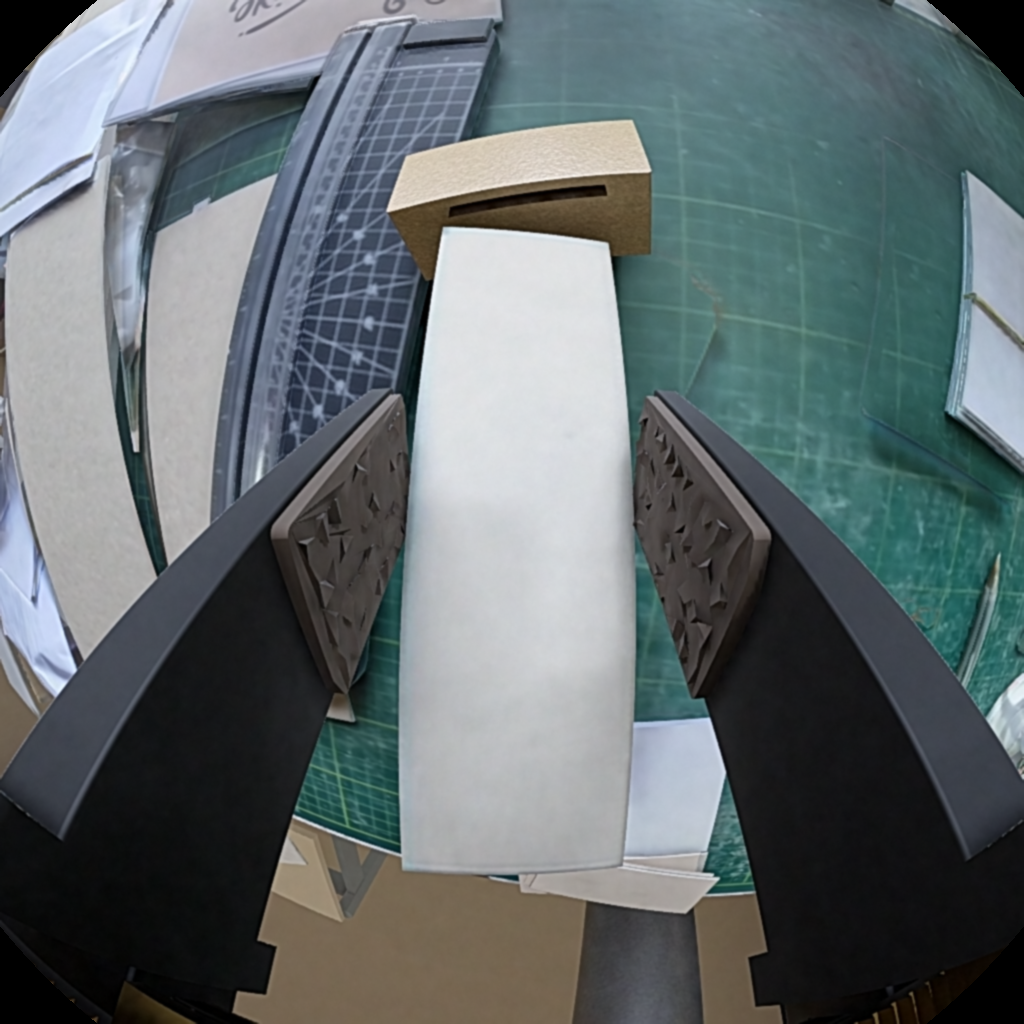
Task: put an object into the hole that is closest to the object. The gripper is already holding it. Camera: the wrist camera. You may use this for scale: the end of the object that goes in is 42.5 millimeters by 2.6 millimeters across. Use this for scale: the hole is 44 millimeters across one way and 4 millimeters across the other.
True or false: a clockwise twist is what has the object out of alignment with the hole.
True
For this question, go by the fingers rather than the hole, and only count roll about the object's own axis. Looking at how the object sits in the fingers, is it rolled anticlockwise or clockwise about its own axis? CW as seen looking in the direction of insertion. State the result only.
Clockwise
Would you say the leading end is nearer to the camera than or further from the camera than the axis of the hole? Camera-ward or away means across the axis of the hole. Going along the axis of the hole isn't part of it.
Further
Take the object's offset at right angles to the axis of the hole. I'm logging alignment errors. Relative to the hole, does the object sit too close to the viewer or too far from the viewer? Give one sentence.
It sits too far from the viewer.
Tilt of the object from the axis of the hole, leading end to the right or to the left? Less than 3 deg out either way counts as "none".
none
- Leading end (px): (526, 233)
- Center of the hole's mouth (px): (524, 198)
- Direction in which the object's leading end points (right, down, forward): [0.02, -0.96, 0.27]
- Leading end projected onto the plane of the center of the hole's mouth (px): (526, 209)
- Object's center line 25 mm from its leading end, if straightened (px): (525, 302)
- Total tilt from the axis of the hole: 0.3 deg
